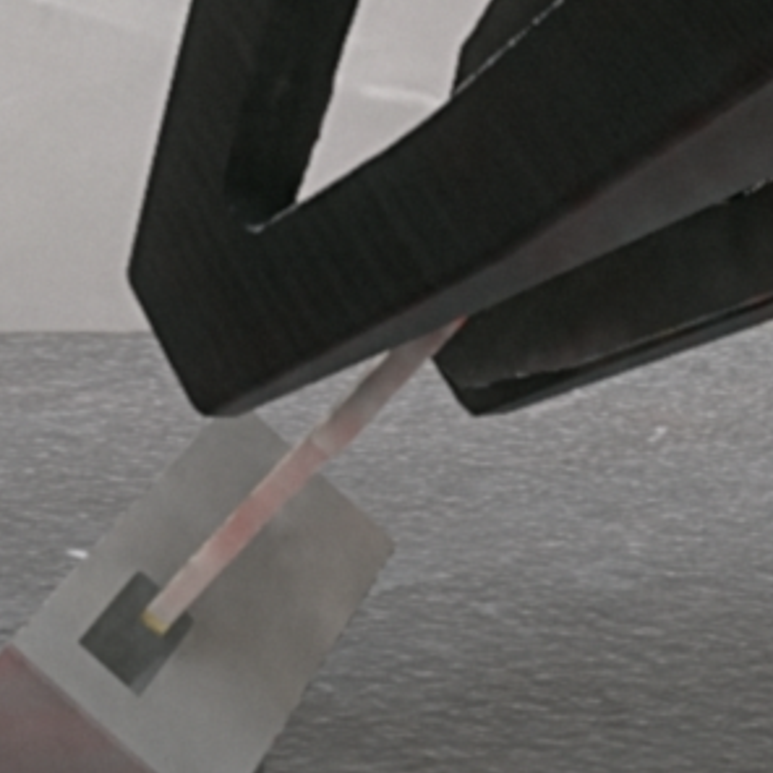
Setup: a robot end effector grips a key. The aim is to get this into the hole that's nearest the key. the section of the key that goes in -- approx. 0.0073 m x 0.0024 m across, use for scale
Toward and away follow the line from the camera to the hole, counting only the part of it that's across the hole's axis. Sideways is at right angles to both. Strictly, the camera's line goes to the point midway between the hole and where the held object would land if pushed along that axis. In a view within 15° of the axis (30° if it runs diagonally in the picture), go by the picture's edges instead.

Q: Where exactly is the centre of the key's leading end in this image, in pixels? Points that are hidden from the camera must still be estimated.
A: (159, 614)
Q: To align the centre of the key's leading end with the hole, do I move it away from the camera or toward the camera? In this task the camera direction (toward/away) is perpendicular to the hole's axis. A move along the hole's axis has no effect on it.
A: Toward
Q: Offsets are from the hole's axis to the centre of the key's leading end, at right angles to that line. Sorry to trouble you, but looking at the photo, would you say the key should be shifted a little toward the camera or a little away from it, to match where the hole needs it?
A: toward
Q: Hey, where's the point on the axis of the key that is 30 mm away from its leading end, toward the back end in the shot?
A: (353, 406)
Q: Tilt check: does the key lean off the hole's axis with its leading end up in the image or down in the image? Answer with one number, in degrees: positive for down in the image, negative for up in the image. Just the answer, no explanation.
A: 1.5
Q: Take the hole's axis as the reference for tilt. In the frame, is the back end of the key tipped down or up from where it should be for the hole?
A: up
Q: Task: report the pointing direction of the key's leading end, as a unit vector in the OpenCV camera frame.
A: [-0.61, 0.62, 0.49]
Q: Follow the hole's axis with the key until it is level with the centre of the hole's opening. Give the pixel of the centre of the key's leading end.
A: (151, 622)
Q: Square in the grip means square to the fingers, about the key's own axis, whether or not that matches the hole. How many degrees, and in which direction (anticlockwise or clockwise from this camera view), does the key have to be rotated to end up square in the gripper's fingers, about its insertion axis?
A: 31.0°, clockwise
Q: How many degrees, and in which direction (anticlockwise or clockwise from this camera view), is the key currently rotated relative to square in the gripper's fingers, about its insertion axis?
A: 31.0°, anticlockwise
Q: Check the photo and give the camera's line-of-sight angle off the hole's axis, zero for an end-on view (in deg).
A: 45.1°
